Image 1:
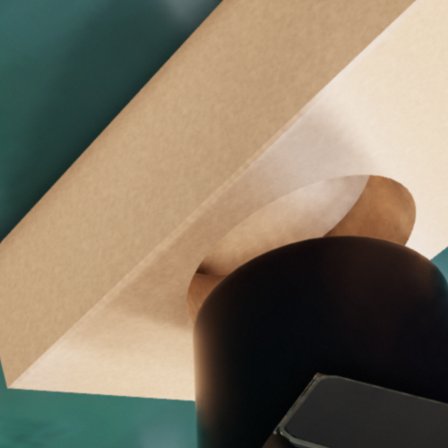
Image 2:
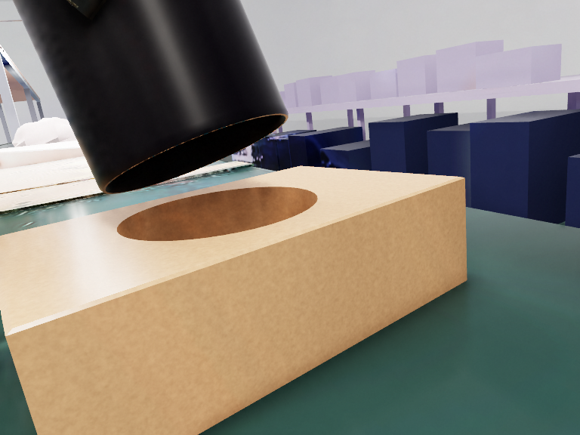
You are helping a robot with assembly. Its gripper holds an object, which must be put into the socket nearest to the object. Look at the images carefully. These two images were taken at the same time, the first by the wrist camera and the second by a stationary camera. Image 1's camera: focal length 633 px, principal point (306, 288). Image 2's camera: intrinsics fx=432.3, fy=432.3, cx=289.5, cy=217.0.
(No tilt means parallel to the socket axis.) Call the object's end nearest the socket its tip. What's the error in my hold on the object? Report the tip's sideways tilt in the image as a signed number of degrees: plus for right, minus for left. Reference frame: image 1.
13°

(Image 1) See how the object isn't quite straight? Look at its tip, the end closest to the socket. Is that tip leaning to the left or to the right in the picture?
Right

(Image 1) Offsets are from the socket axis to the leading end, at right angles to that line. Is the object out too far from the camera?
No

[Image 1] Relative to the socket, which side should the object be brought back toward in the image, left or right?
Right

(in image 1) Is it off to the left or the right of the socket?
left

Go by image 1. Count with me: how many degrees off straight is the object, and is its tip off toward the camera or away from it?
14 degrees, away from the camera.

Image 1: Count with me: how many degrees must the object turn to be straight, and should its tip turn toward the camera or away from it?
14 degrees, toward the camera.
